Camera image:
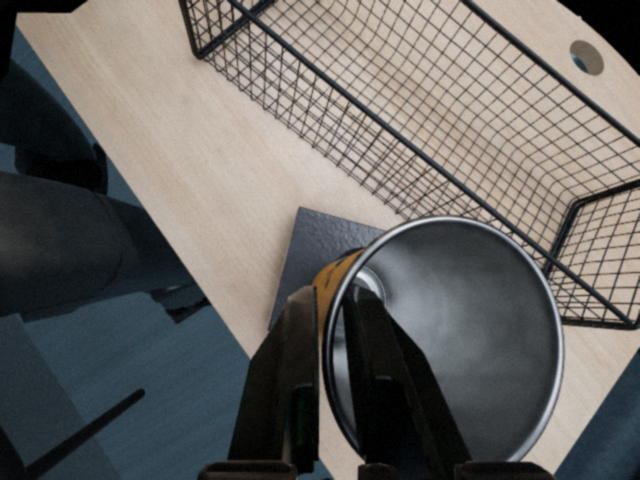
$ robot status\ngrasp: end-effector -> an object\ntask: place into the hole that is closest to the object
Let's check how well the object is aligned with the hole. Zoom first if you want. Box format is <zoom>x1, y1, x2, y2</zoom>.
<zoom>240, 160, 490, 410</zoom>
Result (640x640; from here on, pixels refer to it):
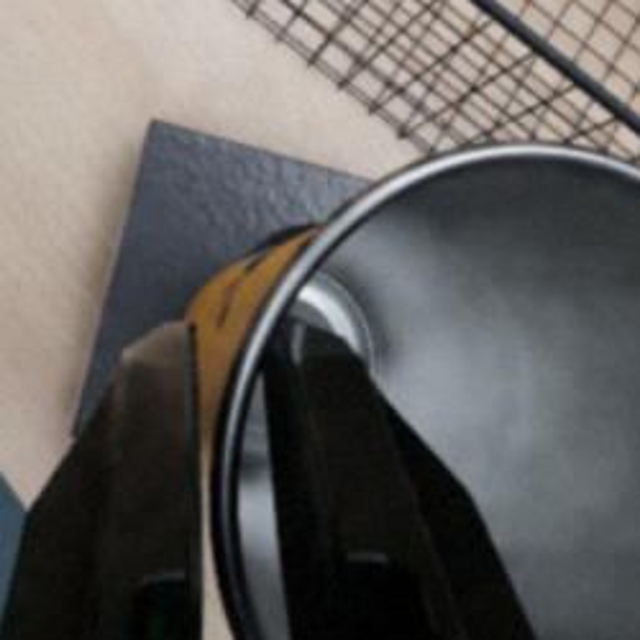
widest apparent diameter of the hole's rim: 221 px
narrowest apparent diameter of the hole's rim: 202 px
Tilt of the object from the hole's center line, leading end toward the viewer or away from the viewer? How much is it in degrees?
away, 1 degree
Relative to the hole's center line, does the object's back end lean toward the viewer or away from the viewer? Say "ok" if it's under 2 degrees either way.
ok
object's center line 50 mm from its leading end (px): (350, 393)
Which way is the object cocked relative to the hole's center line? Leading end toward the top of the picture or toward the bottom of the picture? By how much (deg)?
up, 8 degrees
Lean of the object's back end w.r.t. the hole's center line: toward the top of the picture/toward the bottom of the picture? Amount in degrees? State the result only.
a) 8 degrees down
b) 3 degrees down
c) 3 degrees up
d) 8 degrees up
a
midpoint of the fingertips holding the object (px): (231, 338)
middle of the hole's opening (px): (324, 329)
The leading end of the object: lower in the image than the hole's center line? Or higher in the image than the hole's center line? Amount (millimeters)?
lower, 7.5 mm
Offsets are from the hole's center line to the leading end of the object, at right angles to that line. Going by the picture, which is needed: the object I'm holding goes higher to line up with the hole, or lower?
higher
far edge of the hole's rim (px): (422, 319)
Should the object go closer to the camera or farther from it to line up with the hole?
Farther
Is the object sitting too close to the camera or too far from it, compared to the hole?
Too close
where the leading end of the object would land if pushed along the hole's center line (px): (274, 362)
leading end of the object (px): (278, 362)
